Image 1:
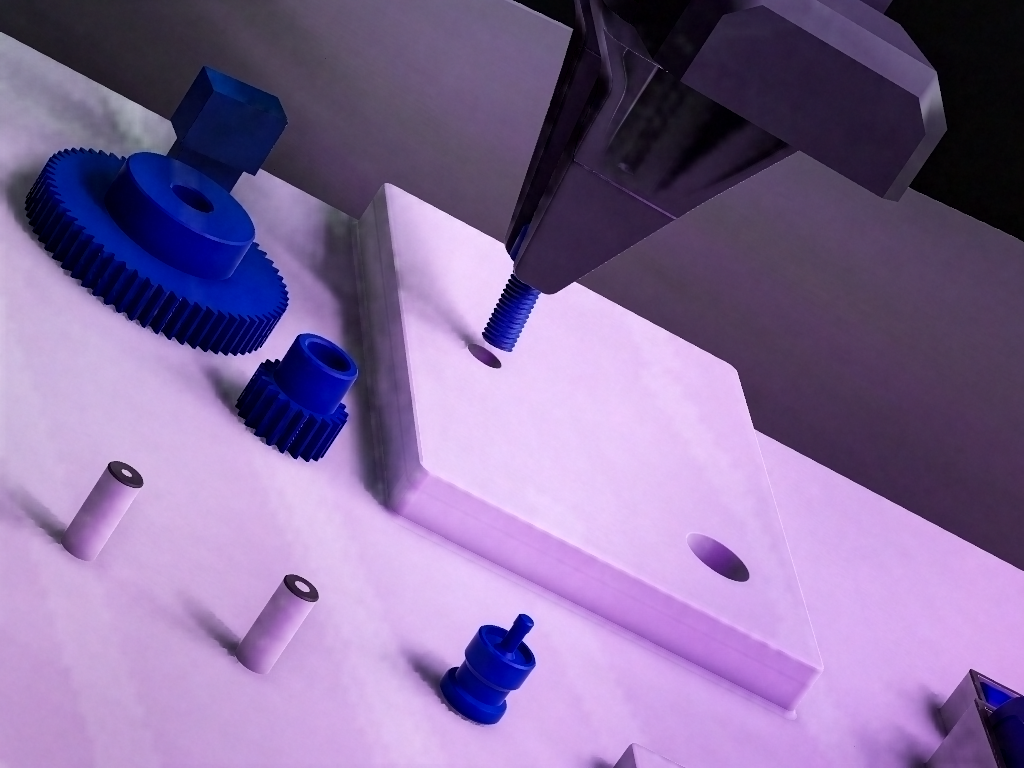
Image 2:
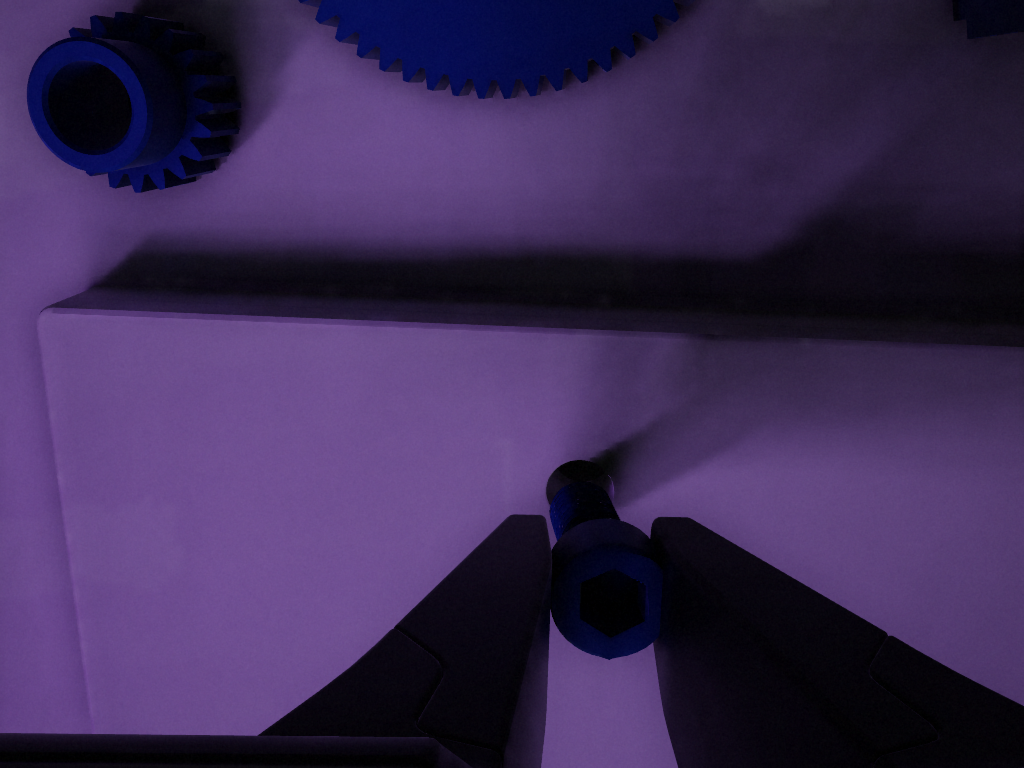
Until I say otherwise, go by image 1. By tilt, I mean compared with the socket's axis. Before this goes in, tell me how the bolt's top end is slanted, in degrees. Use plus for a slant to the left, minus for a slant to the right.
+7°
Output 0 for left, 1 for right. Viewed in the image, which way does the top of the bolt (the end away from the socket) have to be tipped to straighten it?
1
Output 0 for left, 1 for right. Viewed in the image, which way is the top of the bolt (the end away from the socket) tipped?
0
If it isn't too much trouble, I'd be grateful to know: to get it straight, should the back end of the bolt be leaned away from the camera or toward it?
Toward
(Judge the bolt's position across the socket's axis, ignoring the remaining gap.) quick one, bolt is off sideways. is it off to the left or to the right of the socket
to the right
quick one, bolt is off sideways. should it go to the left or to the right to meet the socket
to the left
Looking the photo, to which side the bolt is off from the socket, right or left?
Right
